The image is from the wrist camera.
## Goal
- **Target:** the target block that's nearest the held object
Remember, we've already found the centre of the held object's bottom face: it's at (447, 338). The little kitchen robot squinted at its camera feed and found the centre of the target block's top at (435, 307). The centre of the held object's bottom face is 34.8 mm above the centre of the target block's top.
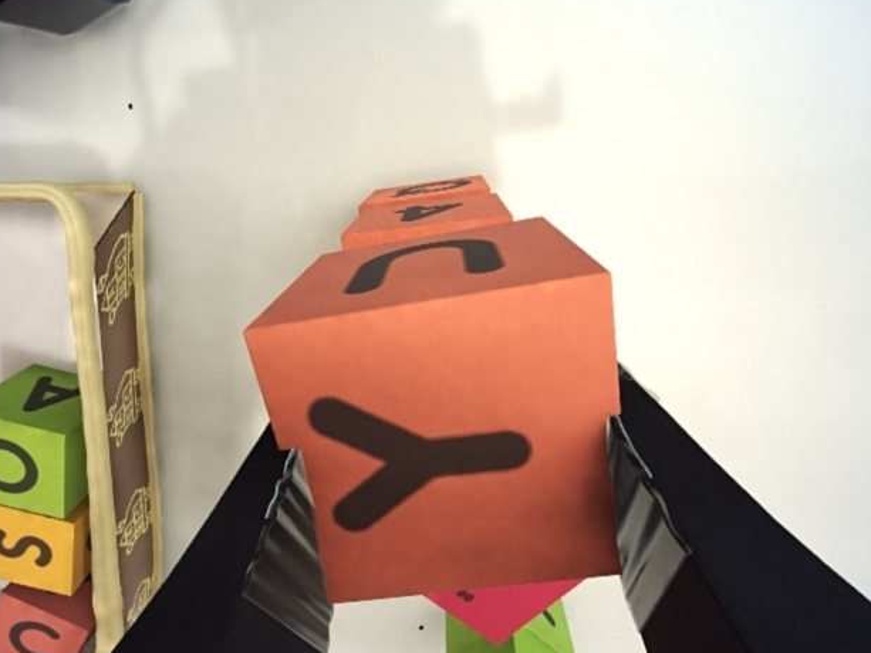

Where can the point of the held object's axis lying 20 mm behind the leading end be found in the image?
(448, 375)

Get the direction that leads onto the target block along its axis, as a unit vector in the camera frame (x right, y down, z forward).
[0.05, -0.36, 0.93]

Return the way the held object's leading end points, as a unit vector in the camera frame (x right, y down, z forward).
[0.05, -0.34, 0.94]

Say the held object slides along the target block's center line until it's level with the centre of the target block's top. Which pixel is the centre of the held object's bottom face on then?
(447, 293)

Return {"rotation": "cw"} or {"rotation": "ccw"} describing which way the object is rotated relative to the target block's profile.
{"rotation": "ccw"}

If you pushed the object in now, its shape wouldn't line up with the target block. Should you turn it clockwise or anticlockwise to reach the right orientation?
Turn it clockwise.

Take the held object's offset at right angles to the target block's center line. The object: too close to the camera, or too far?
Too close

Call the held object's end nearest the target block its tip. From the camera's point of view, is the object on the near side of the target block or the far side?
The near side.

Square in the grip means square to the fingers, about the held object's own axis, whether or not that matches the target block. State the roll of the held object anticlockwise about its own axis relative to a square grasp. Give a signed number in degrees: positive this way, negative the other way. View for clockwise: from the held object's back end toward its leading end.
+1

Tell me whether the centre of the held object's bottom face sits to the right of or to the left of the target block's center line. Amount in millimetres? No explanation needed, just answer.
3.5 mm right

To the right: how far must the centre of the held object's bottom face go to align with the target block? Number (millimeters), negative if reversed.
-3.5

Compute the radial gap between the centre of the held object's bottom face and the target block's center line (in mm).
5.6
